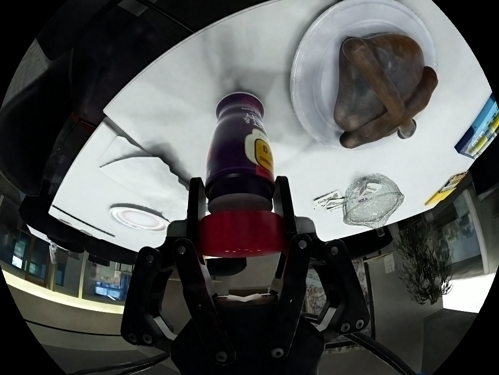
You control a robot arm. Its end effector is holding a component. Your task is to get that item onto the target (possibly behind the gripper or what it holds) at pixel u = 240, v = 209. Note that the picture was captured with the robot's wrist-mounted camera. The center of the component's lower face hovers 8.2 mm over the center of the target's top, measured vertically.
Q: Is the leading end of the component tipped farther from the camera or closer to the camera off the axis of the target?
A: Closer

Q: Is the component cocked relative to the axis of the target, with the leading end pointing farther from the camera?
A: No

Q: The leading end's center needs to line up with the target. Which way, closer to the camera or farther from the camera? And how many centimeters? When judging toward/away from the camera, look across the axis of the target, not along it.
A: 0.1 cm closer
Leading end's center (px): (240, 221)
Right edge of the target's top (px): (272, 209)
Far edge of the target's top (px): (240, 221)
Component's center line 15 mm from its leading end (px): (242, 245)
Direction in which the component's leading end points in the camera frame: [-0.06, -0.91, 0.42]
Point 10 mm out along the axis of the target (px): (240, 224)
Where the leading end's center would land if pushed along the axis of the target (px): (240, 210)
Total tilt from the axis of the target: 8°
